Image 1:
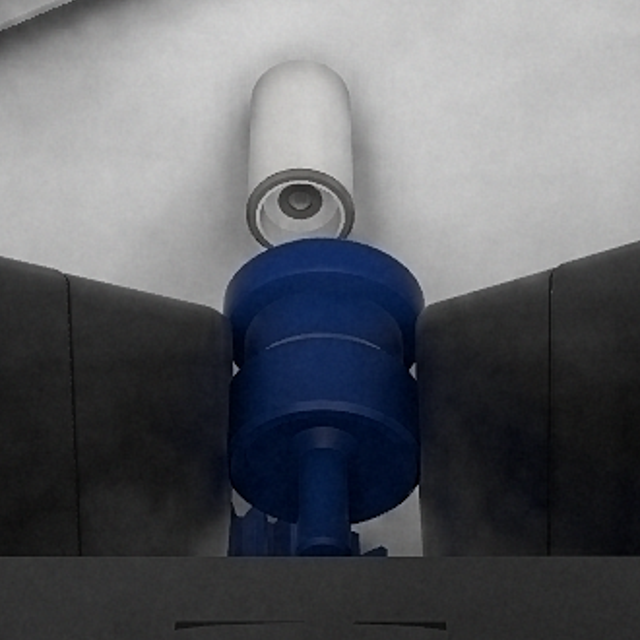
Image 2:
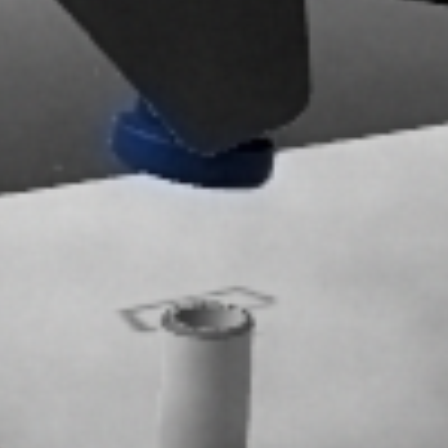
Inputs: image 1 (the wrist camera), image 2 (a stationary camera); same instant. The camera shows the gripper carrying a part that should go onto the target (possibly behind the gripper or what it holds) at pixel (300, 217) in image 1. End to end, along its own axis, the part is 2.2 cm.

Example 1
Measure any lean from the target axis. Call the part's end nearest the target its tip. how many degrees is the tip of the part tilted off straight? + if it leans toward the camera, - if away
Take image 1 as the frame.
+10.2°

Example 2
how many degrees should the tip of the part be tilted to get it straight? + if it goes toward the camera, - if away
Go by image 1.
-10.2°

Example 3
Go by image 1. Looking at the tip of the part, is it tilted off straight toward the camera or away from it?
Toward

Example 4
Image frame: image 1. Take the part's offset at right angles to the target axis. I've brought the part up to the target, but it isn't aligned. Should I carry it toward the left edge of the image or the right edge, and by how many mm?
The left edge, 1.7 mm

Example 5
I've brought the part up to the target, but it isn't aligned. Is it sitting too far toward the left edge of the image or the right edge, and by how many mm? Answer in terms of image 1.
The right edge, 1.7 mm

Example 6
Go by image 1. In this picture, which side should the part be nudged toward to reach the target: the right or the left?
It should be nudged toward the left.

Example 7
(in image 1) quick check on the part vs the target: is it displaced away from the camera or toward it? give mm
toward the camera, 1.6 mm
